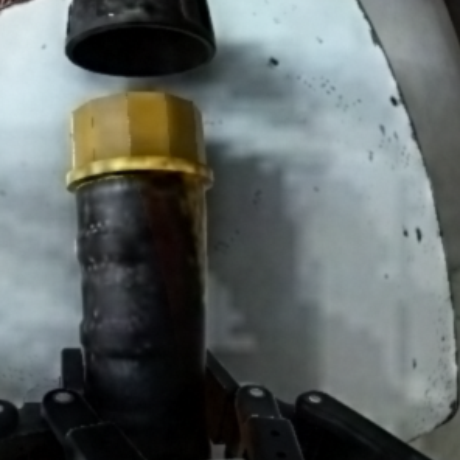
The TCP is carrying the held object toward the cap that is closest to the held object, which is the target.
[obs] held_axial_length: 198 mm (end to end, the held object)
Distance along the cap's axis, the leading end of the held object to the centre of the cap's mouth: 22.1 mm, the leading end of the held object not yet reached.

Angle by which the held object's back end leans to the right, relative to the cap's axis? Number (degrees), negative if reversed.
2
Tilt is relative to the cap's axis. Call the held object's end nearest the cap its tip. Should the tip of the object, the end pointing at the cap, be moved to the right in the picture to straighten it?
Yes
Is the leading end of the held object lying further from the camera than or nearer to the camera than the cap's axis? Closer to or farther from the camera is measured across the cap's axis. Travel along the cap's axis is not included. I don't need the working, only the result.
further
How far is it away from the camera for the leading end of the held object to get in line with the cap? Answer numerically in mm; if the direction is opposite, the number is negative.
-5.9
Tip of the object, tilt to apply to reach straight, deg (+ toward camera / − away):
7°
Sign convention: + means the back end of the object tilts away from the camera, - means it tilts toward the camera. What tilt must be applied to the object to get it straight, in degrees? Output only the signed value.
+7
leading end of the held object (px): (135, 117)
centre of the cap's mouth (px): (140, 54)
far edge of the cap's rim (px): (141, 76)
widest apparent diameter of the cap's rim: 137 px
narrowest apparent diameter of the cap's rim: 49 px
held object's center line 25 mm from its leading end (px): (140, 184)
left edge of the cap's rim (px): (72, 57)
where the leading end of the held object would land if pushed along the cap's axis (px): (133, 60)
